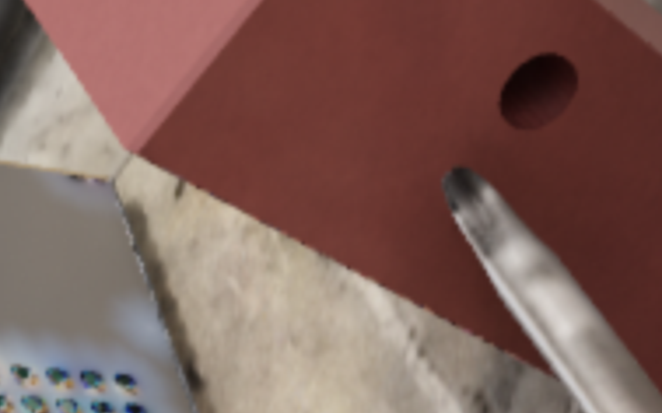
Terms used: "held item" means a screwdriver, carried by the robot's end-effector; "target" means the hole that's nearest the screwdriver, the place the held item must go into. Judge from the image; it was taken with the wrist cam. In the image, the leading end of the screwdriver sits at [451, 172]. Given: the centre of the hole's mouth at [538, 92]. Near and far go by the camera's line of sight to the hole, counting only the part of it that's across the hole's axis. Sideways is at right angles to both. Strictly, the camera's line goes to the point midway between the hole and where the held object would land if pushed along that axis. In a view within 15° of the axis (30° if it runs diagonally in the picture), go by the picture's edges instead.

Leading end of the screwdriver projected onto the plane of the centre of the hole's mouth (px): [427, 141]
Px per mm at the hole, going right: 12.5
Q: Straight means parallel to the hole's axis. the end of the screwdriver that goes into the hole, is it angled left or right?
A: right
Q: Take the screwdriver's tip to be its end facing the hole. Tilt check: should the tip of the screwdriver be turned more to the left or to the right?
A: left
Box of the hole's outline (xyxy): [498, 53, 577, 130]
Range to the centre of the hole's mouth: 17.5 cm
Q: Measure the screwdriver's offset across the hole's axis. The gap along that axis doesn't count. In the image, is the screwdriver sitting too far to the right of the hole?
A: No
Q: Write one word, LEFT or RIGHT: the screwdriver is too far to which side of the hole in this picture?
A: LEFT
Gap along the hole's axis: 4.2 mm
